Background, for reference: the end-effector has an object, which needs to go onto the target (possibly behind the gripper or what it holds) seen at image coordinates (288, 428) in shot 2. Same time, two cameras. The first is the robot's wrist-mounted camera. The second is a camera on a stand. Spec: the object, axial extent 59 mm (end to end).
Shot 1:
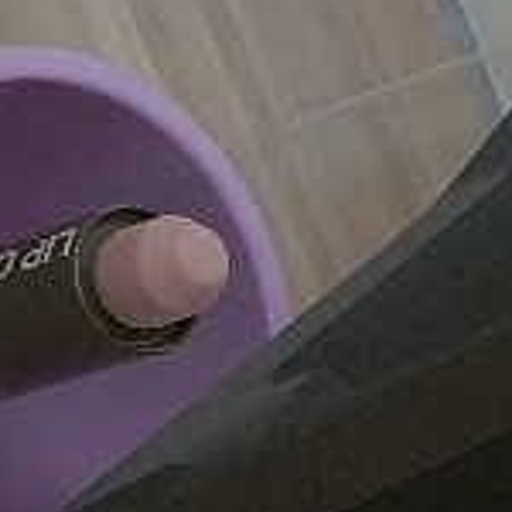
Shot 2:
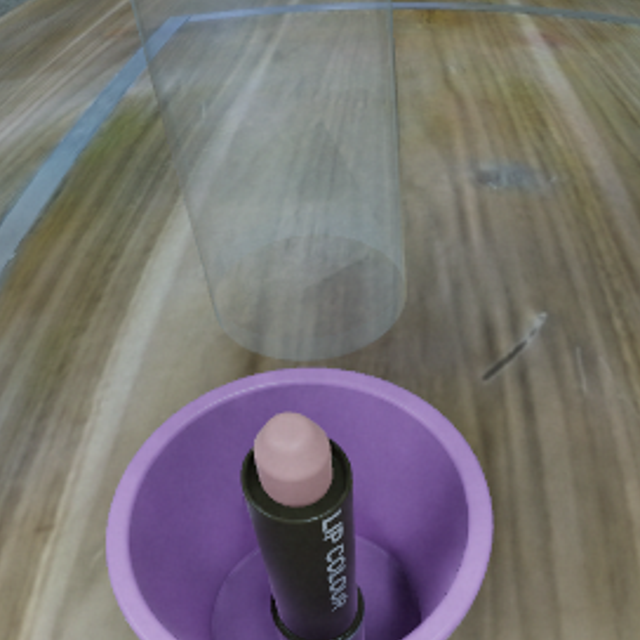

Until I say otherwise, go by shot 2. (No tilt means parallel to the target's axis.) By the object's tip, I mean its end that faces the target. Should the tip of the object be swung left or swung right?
It should be swung left.
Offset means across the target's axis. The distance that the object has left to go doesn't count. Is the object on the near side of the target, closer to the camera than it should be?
Yes
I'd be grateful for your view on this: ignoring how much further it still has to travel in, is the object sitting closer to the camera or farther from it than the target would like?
closer
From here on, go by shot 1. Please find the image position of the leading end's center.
(339, 217)
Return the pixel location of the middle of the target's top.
(207, 255)
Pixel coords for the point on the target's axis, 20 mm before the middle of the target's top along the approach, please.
(354, 208)
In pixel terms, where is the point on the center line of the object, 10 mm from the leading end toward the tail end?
(421, 190)
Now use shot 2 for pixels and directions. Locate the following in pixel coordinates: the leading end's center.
(308, 290)
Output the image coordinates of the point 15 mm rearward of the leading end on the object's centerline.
(286, 158)
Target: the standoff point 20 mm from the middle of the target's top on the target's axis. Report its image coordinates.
(267, 305)
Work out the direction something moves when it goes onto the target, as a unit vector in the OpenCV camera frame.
[0.09, 0.62, 0.78]
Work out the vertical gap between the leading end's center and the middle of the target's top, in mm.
22.1
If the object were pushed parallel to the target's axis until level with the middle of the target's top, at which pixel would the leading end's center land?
(323, 430)
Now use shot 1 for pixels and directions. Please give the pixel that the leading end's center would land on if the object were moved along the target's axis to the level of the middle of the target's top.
(174, 269)
